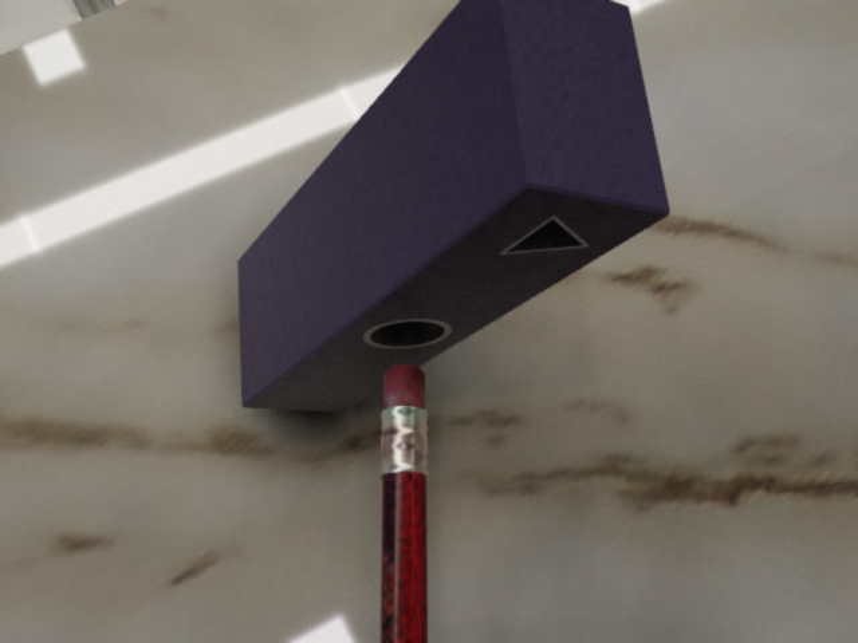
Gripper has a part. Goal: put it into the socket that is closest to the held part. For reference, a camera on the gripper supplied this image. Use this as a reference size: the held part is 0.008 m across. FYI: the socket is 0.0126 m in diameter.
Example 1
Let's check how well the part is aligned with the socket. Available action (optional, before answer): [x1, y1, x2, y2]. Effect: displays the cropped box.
[270, 270, 570, 570]
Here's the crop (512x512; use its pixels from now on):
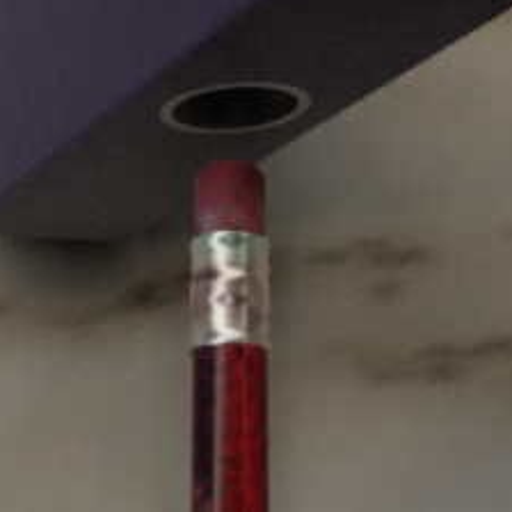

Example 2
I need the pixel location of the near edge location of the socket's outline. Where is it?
(233, 87)

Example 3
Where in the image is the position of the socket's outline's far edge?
(236, 128)

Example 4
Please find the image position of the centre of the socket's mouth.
(235, 108)

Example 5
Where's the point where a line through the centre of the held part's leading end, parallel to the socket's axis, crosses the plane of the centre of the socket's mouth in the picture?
(227, 134)

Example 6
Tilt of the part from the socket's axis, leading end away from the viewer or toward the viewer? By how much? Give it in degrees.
5 deg away

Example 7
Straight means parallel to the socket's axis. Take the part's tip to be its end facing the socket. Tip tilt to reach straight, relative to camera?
5° toward the camera.

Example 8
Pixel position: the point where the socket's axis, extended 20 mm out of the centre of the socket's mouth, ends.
(253, 306)

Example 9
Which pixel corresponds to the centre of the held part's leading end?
(230, 169)

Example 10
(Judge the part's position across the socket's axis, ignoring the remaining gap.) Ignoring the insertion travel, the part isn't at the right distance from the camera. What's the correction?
Bring it closer to the camera.

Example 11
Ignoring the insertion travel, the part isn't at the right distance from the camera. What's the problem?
It's too far from the camera.

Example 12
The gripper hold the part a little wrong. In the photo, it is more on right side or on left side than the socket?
Left side

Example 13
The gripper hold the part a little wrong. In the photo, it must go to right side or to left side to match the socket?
Right side

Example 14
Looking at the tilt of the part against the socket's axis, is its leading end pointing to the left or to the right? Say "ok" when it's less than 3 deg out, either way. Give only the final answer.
right
